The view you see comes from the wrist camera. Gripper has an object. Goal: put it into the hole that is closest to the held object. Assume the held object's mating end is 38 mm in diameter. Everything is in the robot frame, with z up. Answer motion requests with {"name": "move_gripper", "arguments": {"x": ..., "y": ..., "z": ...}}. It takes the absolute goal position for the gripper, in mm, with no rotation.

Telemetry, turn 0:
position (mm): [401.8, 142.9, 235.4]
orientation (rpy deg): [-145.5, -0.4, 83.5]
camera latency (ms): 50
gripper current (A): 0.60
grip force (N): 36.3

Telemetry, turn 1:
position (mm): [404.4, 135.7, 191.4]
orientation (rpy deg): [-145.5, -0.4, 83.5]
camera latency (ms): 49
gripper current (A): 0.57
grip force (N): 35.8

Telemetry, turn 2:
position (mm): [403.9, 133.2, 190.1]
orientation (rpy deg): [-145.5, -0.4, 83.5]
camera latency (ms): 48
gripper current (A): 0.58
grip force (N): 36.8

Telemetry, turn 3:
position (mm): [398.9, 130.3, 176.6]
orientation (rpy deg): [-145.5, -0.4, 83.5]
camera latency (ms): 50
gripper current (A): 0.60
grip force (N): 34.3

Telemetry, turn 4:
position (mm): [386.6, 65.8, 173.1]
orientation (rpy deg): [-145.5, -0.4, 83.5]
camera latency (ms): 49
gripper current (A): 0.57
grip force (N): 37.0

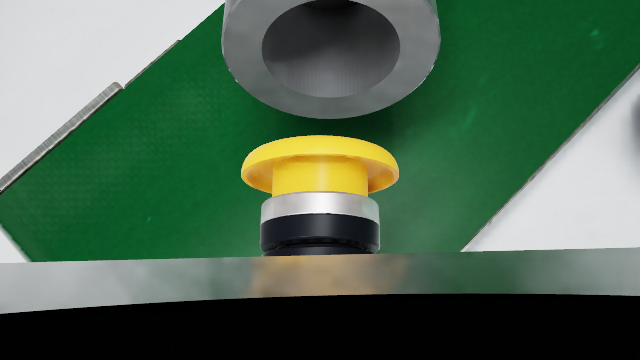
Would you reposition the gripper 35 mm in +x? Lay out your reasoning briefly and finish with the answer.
Now at [386.6, 65.8, 173.1]
Move by [35.0, 0.0, 0.0]
x: 386.6 + 35.0 = 421.6
y: 65.8 + 0.0 = 65.8
z: 173.1 + 0.0 = 173.1
Answer: {"name": "move_gripper", "arguments": {"x": 421.6, "y": 65.8, "z": 173.1}}

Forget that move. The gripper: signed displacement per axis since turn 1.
[-17.8, -69.9, -18.3]
